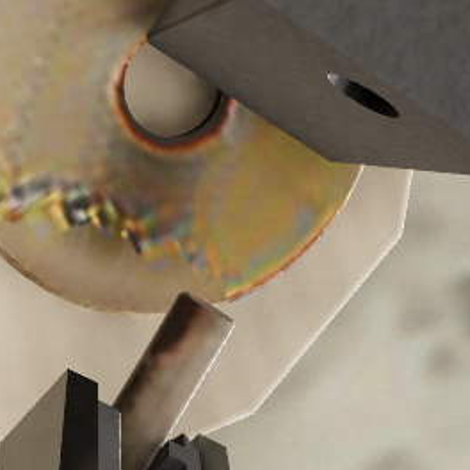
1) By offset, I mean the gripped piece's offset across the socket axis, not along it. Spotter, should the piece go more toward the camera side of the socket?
No

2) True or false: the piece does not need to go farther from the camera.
False

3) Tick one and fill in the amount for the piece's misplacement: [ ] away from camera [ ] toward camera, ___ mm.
Toward camera, 5 mm

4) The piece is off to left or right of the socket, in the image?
Left

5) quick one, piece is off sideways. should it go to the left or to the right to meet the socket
to the right

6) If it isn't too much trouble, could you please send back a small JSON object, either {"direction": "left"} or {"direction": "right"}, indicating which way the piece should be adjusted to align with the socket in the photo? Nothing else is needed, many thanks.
{"direction": "right"}

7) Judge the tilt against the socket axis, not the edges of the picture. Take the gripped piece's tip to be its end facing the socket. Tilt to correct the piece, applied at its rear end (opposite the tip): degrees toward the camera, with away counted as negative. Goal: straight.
5°
